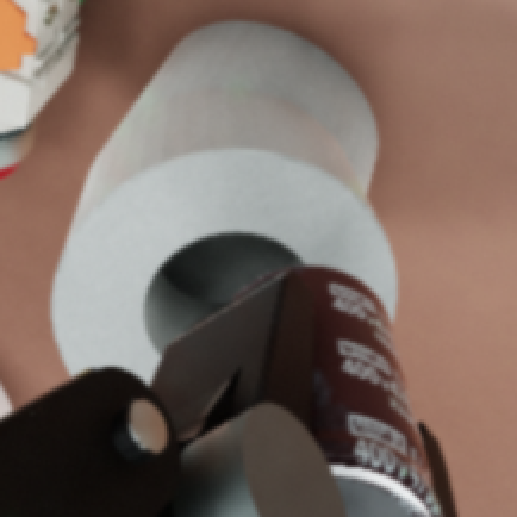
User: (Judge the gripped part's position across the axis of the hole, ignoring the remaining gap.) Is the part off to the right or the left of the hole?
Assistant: It's off to the right.

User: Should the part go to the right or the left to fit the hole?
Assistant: It should go to the left.

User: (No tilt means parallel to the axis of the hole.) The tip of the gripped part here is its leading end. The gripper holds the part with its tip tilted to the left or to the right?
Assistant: The tip is tilted to the right.

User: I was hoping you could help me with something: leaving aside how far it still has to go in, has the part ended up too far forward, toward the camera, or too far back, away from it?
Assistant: forward

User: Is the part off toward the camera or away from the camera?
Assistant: toward the camera
